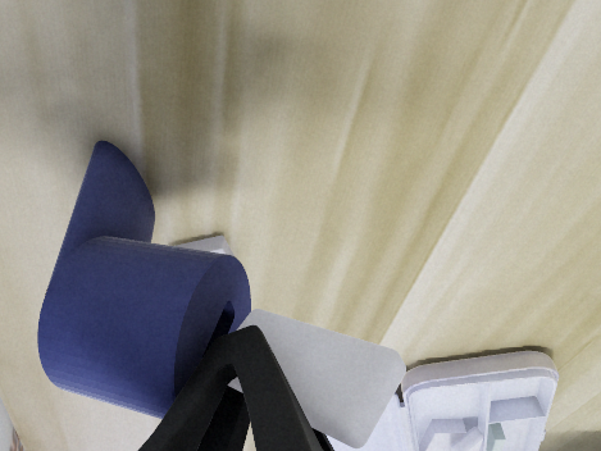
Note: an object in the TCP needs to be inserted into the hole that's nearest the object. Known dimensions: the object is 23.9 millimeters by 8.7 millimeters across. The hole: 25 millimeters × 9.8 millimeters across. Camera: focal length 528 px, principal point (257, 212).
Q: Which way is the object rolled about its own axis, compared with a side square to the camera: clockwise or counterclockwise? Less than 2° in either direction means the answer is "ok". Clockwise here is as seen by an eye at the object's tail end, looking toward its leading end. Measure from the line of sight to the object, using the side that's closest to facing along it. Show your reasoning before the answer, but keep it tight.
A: Across its leading end, its midline runs from (212, 374) to (259, 313)
Square to the camera, that would run from (222, 380) to (250, 306)
So it's rolled about 23° clockwise
Answer: clockwise
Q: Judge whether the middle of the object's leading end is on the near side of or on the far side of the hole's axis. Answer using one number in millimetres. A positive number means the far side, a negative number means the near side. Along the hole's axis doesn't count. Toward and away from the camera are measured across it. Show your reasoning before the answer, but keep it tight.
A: Leading end at (236, 342), hole at (218, 339)
Gap along the axis ≈ 6.3 mm
Pushed straight in, it lands at (217, 338)
Its miss has a component of 0.5 px to the near side
Scale that way ≈ 1.32 px/mm
Offset = 0.5 / 1.32 = 0.4 mm
Answer: -0.4
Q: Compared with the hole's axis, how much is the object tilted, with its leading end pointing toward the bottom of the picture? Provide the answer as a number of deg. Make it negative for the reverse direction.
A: -6
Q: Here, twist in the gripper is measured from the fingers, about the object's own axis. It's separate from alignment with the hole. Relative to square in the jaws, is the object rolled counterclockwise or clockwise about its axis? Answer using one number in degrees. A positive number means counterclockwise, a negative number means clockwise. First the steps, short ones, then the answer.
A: Across its leading end, its midline runs from (212, 374) to (259, 313)
Square in the fingers, that would run from (212, 374) to (258, 313)
So it's rolled about 1° clockwise
Answer: -1
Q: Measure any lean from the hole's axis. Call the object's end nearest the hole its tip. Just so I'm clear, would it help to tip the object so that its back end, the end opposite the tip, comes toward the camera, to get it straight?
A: No
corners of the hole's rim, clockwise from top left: (229, 296), (236, 314), (206, 384), (197, 368)
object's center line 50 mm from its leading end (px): (373, 396)
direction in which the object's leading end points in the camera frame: [-0.66, -0.06, 0.75]
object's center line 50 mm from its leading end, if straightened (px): (407, 380)
